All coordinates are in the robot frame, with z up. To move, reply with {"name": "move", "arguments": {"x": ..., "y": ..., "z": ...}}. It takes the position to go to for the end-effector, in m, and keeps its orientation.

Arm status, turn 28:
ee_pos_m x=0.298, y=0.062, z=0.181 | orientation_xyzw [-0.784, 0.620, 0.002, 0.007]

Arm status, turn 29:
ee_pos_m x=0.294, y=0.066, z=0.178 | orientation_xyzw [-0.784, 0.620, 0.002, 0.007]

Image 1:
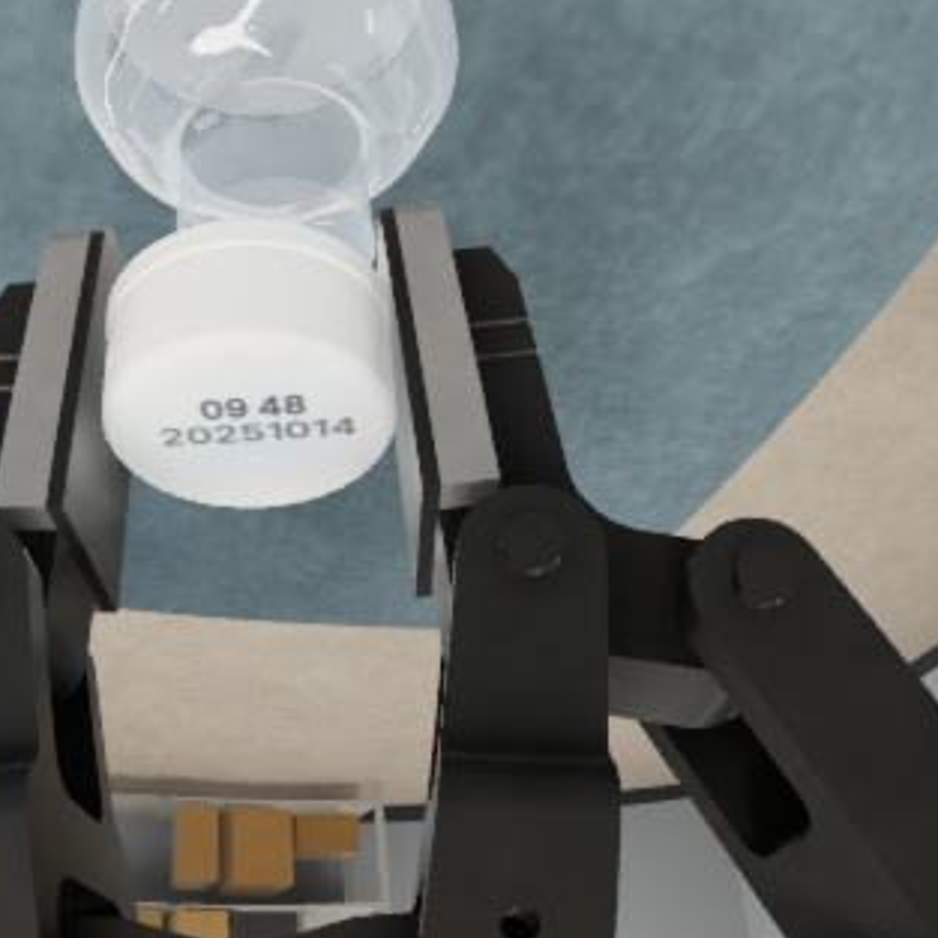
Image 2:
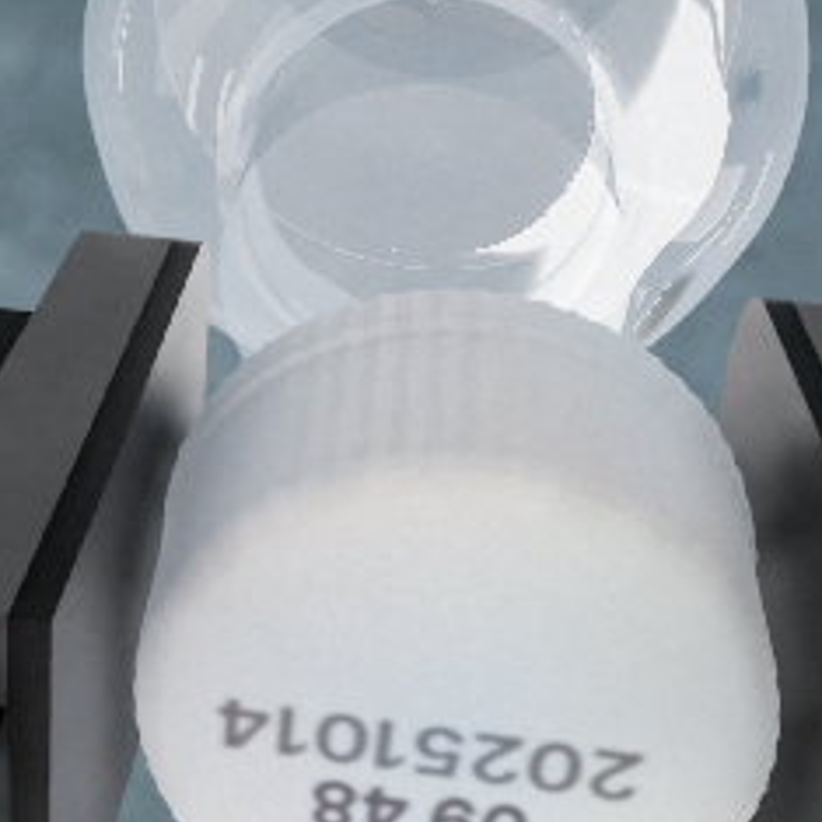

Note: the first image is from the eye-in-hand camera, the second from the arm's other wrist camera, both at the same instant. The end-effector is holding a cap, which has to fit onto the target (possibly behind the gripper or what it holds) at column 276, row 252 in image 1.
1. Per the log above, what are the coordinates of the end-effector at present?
x=0.294, y=0.066, z=0.178
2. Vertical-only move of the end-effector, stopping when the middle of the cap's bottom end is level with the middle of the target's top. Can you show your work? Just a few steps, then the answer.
Now at x=0.294, y=0.066, z=0.178
Move by x=0.000, y=0.000, z=-0.017
x: 0.294 + 0.000 = 0.294
y: 0.066 + 0.000 = 0.066
z: 0.178 - 0.017 = 0.161
Final answer: {"name": "move", "arguments": {"x": 0.294, "y": 0.066, "z": 0.161}}
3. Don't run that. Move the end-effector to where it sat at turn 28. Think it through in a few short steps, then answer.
Now at x=0.294, y=0.066, z=0.178
Move by x=0.004, y=-0.004, z=0.003
x: 0.294 + 0.004 = 0.298
y: 0.066 - 0.004 = 0.062
z: 0.178 + 0.003 = 0.181
Final answer: {"name": "move", "arguments": {"x": 0.298, "y": 0.062, "z": 0.181}}
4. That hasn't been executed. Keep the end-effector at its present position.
{"name": "move", "arguments": {"x": 0.294, "y": 0.066, "z": 0.178}}
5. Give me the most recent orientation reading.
[-0.784, 0.620, 0.002, 0.007]
